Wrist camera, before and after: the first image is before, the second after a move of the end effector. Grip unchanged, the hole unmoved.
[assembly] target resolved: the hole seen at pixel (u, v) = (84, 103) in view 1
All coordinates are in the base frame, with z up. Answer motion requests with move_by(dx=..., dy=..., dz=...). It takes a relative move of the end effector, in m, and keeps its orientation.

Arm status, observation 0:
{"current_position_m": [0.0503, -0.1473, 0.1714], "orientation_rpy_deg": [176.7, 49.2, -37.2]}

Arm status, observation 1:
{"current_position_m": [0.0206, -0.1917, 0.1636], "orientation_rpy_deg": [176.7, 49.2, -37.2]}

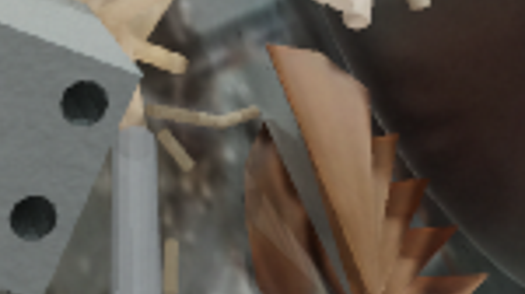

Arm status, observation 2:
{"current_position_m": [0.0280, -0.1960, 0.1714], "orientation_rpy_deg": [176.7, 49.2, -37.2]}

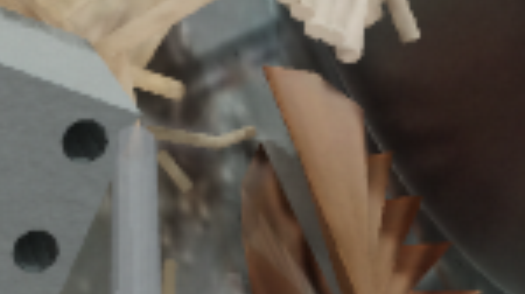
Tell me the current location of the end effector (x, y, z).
[0.0280, -0.1960, 0.1714]
